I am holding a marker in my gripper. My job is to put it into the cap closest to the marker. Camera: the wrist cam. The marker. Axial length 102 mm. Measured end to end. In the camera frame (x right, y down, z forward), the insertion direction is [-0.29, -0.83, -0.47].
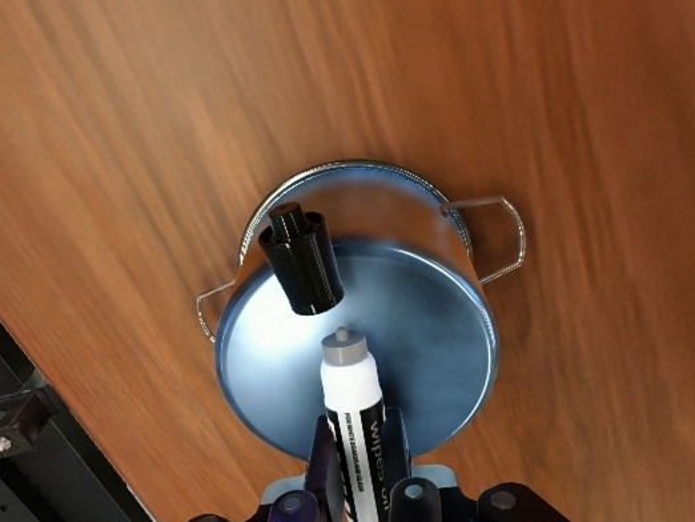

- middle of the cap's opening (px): (318, 300)
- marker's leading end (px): (340, 326)
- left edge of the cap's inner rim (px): (294, 309)
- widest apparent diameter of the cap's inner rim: 51 px
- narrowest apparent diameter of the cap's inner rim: 24 px
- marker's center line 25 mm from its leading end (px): (354, 403)
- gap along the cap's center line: 12 mm
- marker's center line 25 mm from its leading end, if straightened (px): (364, 391)
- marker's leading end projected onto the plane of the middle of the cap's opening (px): (328, 293)
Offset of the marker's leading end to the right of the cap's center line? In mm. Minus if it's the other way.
3
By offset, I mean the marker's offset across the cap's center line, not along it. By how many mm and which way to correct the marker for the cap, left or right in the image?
3 mm left
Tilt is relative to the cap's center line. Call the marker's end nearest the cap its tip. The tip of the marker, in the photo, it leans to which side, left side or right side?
right
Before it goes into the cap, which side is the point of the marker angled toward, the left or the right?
It's angled toward the right.
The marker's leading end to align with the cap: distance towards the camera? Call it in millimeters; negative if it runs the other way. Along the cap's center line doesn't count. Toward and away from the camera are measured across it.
2
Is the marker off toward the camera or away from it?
away
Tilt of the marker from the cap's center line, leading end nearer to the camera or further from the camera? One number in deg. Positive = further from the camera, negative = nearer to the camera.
11
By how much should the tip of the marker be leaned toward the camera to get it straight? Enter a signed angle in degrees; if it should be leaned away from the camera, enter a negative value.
11°
